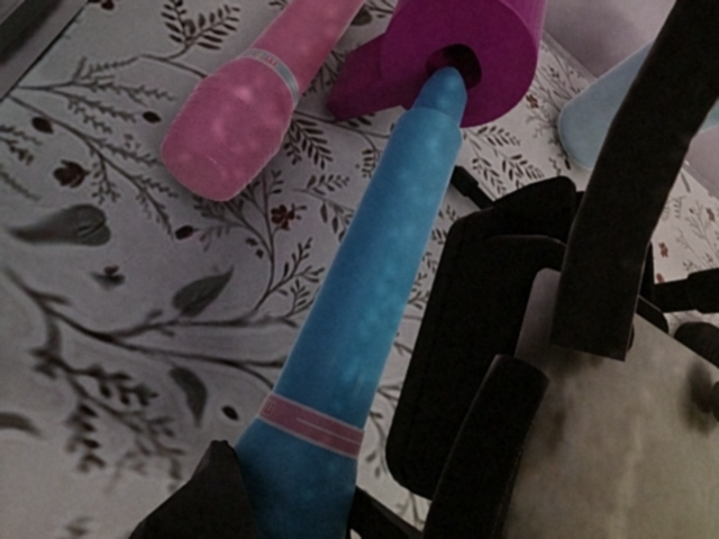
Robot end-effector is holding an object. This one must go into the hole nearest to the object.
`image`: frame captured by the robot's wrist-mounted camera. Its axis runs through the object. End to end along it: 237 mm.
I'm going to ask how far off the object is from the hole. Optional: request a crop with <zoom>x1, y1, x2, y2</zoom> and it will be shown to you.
<zoom>390, 0, 580, 190</zoom>
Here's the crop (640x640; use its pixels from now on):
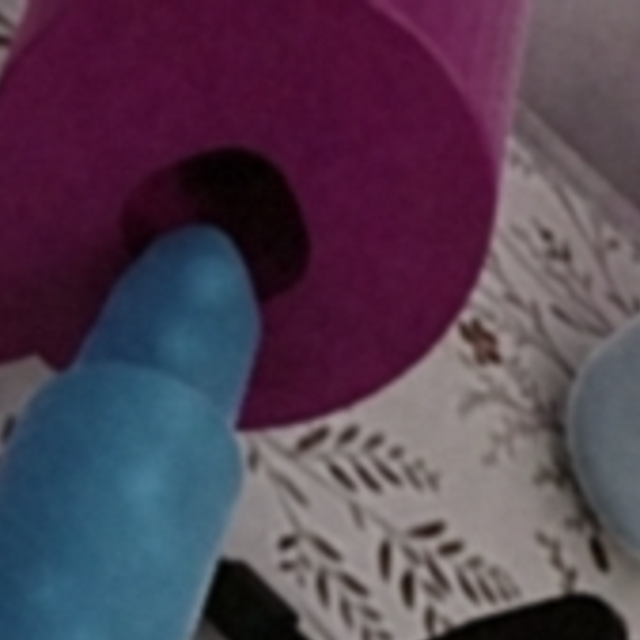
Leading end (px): (202, 274)
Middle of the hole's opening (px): (214, 237)
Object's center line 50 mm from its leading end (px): (98, 532)
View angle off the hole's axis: 38°
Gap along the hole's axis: 4.5 mm
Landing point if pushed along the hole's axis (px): (208, 254)
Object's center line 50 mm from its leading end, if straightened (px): (128, 534)

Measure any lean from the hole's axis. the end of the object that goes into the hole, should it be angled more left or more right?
left

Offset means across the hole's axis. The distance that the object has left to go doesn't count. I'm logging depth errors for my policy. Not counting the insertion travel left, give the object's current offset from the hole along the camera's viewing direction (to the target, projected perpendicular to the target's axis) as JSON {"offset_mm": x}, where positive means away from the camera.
{"offset_mm": 2.9}

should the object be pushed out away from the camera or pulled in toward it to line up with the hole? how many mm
pulled in toward the camera, 2.9 mm
